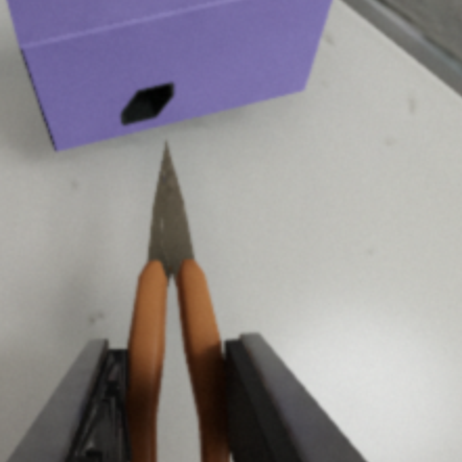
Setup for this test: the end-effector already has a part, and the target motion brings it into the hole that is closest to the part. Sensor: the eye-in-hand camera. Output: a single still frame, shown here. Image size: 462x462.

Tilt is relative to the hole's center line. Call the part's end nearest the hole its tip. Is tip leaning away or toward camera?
toward
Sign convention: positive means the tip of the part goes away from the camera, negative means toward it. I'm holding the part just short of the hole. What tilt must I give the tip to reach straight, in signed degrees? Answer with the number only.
8
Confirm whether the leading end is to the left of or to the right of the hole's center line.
right
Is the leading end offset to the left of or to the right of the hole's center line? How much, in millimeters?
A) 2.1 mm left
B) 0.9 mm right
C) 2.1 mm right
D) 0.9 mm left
B
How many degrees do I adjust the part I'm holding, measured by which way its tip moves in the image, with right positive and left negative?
-17°
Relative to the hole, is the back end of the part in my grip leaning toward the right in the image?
No
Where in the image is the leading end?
(165, 141)
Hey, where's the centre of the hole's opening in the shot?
(147, 104)
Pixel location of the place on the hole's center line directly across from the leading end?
(163, 147)
